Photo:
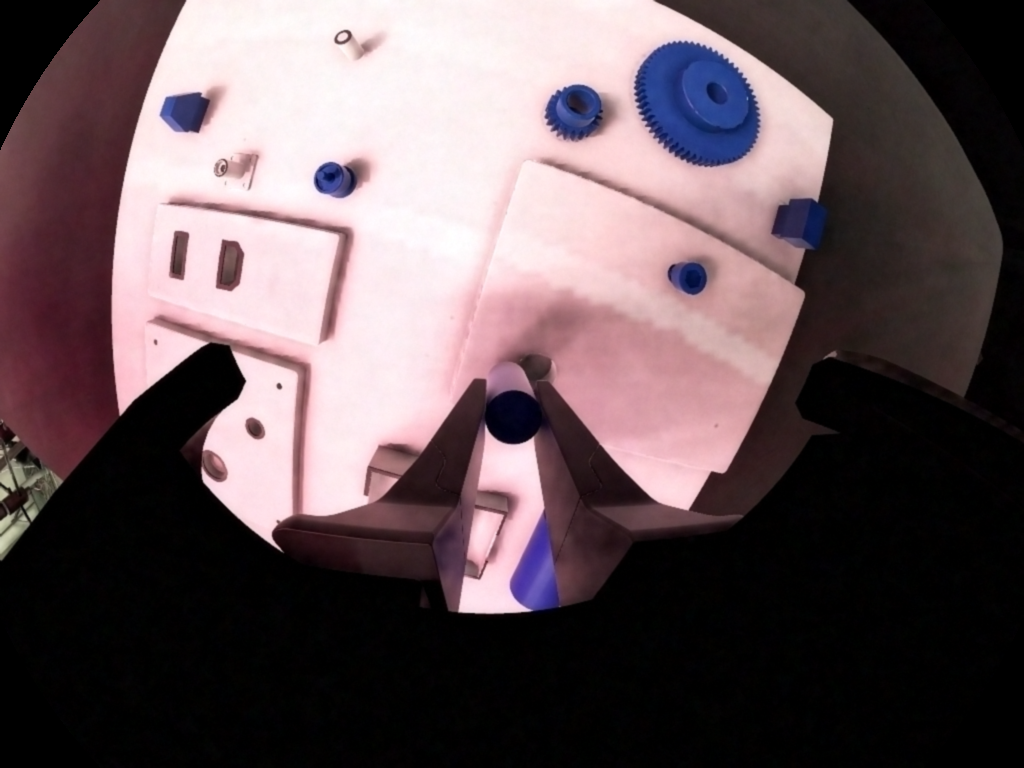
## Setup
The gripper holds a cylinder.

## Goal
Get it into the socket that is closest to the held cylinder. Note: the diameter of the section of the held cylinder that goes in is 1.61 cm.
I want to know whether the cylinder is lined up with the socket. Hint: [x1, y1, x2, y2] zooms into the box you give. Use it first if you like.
[430, 340, 580, 490]
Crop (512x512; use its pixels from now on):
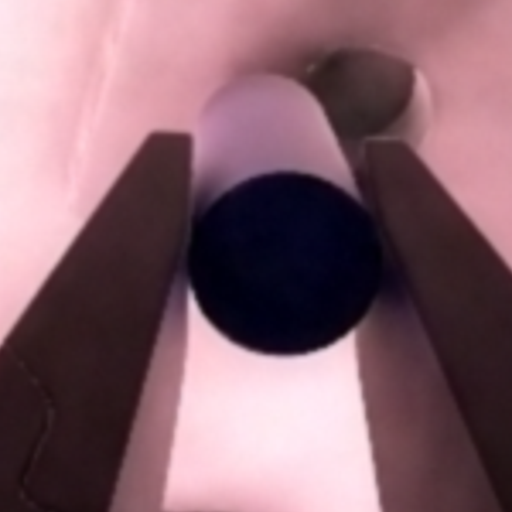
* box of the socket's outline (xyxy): [293, 46, 431, 177]
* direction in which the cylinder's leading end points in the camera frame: [-0.05, -0.21, 0.98]
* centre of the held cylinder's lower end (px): (261, 139)
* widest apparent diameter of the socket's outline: 138 px
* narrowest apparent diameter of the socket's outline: 129 px
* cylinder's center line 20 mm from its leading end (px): (268, 179)
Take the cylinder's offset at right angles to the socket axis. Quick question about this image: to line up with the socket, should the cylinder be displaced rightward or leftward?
It should be displaced rightward.
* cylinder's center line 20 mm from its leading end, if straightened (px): (267, 205)
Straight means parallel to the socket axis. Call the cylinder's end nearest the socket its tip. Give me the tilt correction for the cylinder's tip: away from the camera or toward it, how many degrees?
Toward the camera, 8°
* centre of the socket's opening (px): (362, 112)
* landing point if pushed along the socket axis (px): (260, 126)
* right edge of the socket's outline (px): (430, 99)
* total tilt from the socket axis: 8°
